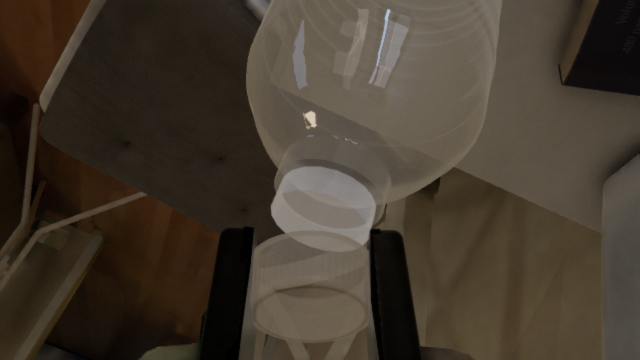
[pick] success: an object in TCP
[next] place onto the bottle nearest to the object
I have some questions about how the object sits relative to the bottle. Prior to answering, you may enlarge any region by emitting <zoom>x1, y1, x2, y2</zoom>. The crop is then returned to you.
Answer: <zoom>180, 130, 410, 360</zoom>
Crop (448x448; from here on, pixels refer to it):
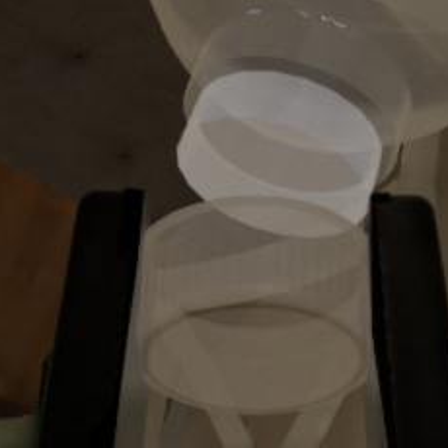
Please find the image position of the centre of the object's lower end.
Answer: (255, 269)
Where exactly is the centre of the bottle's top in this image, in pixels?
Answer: (271, 182)
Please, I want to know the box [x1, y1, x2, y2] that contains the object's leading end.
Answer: [130, 195, 379, 331]
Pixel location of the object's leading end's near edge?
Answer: (276, 195)
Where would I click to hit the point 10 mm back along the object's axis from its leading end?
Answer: (254, 350)
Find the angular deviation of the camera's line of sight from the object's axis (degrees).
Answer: 57°
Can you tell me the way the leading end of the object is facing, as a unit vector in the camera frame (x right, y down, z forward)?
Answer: [0.00, -0.74, 0.67]
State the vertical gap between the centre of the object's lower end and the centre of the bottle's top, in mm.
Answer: 6.2 mm
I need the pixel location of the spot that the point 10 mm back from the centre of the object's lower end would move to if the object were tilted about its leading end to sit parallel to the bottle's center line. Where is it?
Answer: (228, 349)
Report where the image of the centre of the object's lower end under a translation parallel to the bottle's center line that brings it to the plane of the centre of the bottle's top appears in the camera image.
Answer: (270, 223)
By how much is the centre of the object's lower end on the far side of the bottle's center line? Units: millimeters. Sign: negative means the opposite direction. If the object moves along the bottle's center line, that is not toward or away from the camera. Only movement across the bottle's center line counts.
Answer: 8.4
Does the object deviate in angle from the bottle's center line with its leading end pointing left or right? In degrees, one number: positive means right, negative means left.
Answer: -15
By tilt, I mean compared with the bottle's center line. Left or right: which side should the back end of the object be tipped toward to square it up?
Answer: Left
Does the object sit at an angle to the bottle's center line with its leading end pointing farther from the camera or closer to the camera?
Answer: Farther
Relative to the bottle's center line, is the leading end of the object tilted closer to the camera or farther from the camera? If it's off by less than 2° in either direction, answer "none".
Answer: Farther
